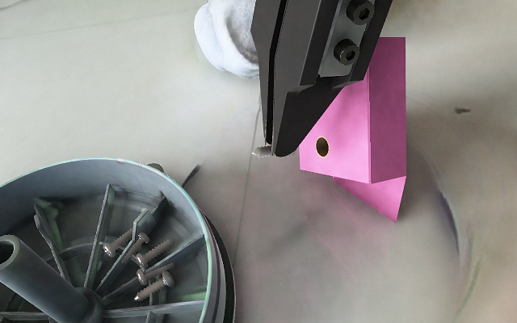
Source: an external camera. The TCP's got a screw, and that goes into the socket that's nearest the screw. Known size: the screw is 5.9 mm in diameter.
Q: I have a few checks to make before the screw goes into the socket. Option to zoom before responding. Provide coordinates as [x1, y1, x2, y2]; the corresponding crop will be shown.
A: [230, 60, 380, 210]
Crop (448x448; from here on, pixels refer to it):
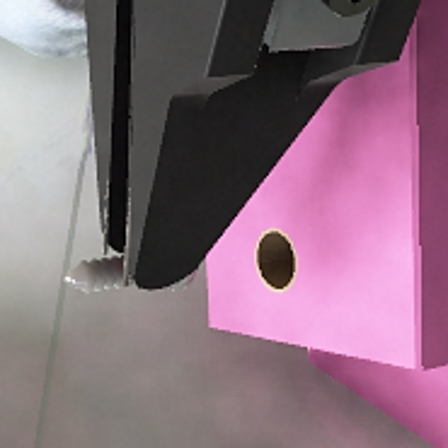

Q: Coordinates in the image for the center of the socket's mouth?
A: (275,260)

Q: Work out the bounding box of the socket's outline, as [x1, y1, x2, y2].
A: [257, 231, 295, 288]

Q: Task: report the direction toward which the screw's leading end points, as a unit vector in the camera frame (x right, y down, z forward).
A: [0.85, -0.14, 0.50]

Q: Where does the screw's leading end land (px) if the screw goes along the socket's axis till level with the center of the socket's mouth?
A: (297,244)

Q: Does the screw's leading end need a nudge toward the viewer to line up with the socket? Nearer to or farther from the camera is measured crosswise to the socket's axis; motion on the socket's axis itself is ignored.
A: no

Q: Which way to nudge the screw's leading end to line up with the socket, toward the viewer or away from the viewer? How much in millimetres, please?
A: away, 4 mm

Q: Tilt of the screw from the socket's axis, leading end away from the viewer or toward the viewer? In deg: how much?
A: toward, 1°
